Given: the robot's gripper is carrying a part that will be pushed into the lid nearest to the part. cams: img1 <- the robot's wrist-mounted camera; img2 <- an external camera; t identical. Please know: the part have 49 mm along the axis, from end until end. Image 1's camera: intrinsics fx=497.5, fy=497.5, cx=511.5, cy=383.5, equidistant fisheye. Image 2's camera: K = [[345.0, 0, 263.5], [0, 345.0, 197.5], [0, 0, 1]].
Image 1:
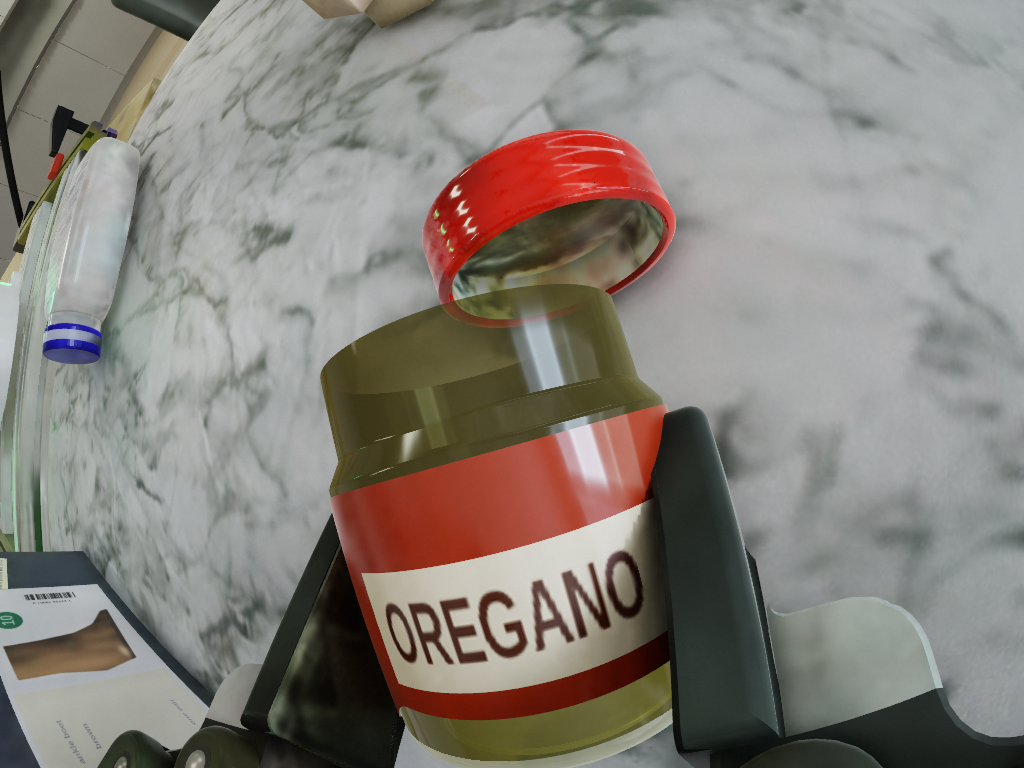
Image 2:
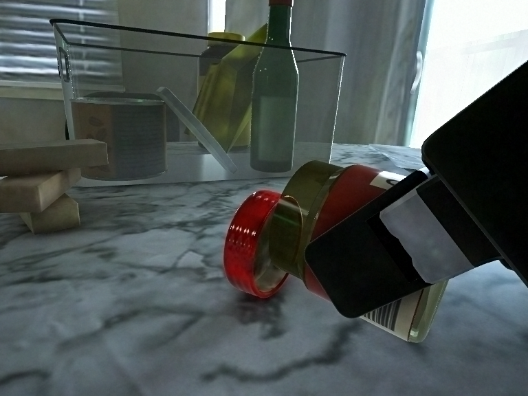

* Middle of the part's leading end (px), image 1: [468, 348]
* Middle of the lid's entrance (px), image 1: [562, 270]
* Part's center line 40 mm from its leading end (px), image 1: [551, 633]
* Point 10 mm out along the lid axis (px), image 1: [582, 321]
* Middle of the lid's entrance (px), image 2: [279, 247]
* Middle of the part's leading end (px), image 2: [301, 215]
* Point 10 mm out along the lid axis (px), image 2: [301, 253]
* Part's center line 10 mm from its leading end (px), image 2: [327, 225]
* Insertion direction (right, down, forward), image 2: [-0.85, -0.19, 0.49]
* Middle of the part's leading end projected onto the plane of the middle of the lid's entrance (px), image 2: [267, 207]
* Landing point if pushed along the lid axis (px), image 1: [443, 261]
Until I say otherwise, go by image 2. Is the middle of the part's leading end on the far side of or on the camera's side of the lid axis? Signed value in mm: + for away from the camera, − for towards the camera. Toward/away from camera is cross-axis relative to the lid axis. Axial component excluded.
-19.4
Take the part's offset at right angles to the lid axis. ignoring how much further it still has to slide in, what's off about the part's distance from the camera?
it's too close
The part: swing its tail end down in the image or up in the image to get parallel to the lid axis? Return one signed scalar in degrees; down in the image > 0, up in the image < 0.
-6
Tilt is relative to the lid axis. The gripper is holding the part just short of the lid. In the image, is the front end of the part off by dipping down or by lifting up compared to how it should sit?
up
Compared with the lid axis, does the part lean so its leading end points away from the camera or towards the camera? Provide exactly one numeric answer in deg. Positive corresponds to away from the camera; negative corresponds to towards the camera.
1
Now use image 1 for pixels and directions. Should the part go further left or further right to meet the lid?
right
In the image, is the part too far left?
Yes
